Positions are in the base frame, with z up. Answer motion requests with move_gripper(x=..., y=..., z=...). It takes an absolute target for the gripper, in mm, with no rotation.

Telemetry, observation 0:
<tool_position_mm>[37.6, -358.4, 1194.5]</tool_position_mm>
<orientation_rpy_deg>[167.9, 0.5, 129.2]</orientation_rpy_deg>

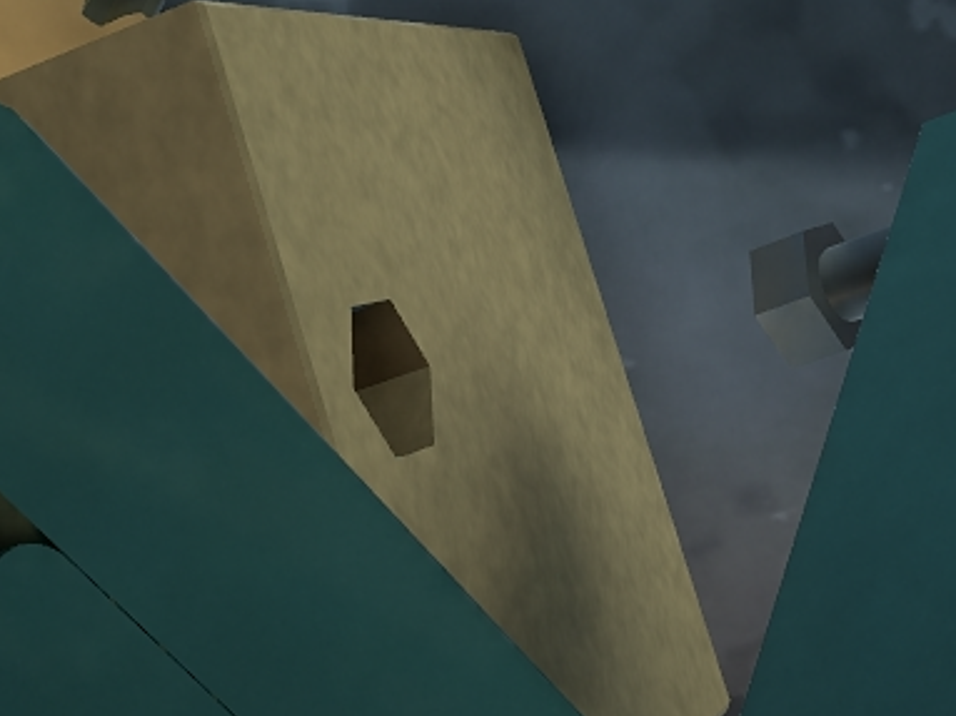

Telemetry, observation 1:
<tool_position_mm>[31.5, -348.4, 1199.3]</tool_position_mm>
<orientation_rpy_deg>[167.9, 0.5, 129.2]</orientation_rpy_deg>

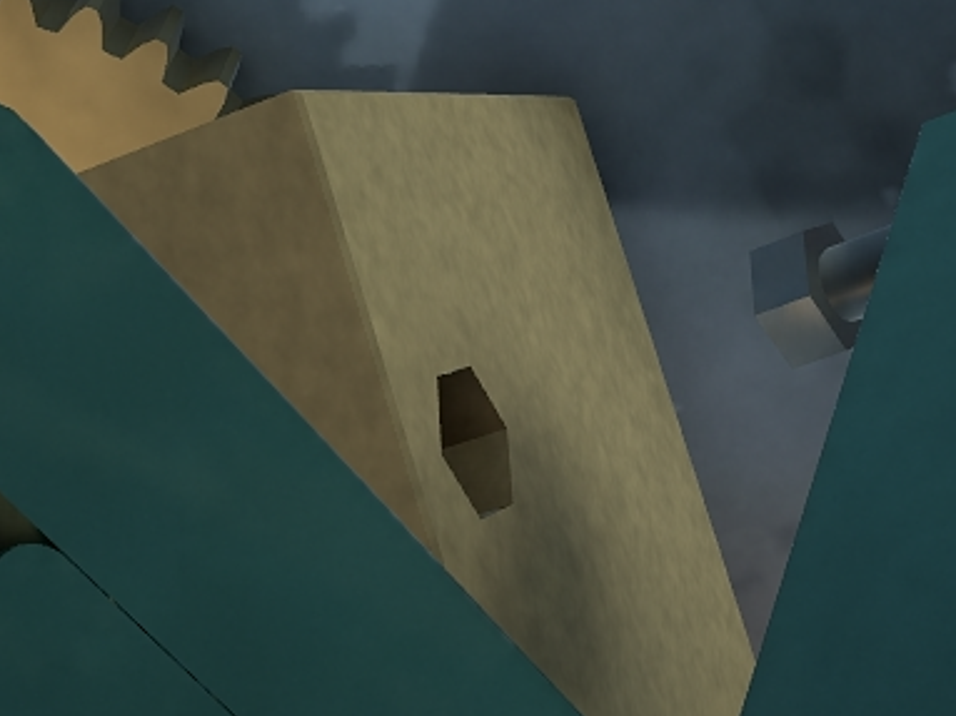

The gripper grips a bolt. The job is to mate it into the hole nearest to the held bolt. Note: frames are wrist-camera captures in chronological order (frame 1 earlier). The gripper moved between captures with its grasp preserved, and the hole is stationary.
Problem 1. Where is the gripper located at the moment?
[31.5, -348.4, 1199.3]
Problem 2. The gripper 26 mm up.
move_gripper(x=31.5, y=-348.4, z=1225.3)
